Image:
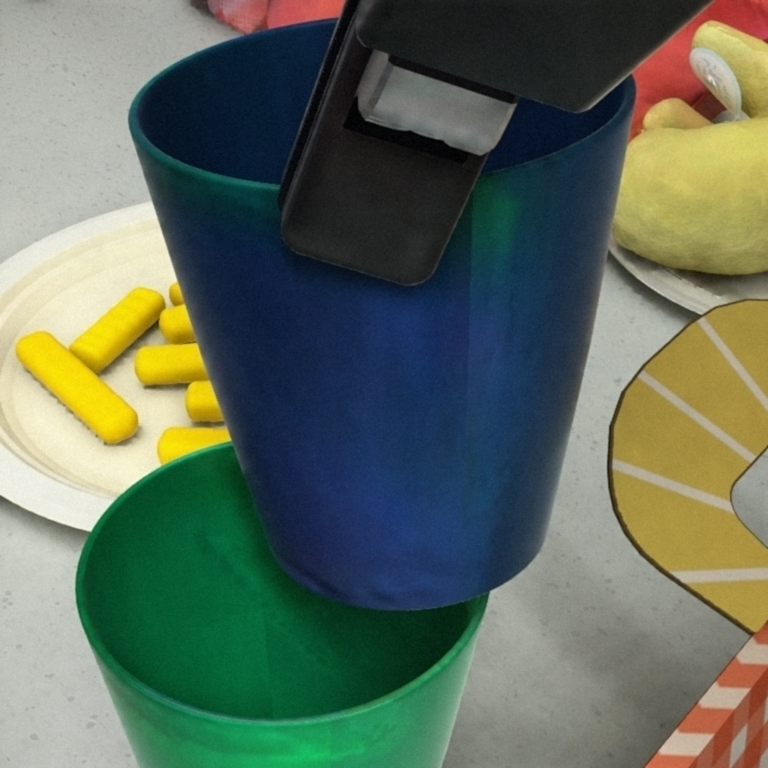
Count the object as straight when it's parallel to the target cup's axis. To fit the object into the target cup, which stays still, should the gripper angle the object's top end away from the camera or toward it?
Angle the top end 7 degrees toward the camera.
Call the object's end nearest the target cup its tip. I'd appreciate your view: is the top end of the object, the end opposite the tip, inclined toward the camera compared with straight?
No
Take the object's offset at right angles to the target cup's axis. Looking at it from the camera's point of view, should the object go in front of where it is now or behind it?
behind
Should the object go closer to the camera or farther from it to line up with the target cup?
Farther
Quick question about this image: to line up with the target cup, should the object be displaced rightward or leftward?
It should be displaced leftward.
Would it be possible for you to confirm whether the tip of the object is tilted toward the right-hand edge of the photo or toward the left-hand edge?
It is tilted toward the right-hand edge.
